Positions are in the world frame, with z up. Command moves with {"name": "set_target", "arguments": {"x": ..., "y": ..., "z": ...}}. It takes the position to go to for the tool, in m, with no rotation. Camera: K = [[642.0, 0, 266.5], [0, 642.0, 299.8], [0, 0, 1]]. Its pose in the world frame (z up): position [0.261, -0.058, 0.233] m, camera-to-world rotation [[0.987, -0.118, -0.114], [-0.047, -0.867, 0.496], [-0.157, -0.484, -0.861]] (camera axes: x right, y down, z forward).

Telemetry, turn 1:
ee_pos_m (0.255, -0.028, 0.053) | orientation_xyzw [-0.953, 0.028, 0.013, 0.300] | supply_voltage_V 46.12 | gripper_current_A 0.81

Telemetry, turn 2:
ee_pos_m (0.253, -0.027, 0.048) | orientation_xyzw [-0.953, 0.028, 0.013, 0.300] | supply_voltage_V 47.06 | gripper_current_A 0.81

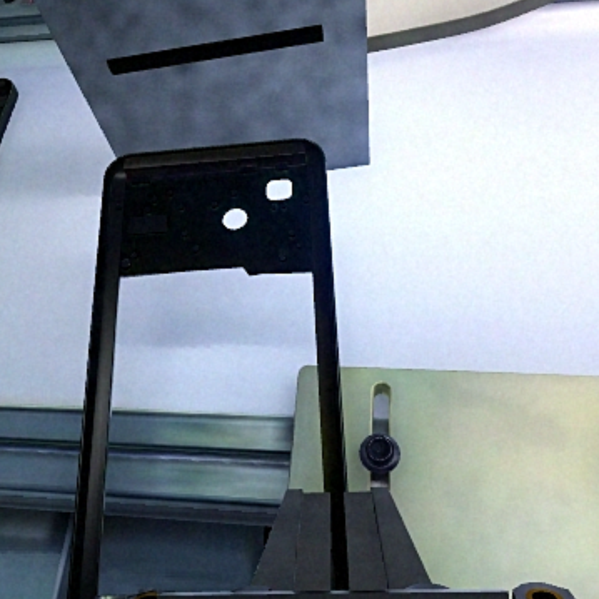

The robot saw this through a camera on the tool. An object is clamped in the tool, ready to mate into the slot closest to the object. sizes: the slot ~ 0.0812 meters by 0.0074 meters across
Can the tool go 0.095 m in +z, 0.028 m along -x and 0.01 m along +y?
{"name": "set_target", "arguments": {"x": 0.225, "y": -0.017, "z": 0.143}}
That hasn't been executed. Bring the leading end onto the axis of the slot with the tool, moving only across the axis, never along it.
{"name": "set_target", "arguments": {"x": 0.257, "y": -0.027, "z": 0.063}}
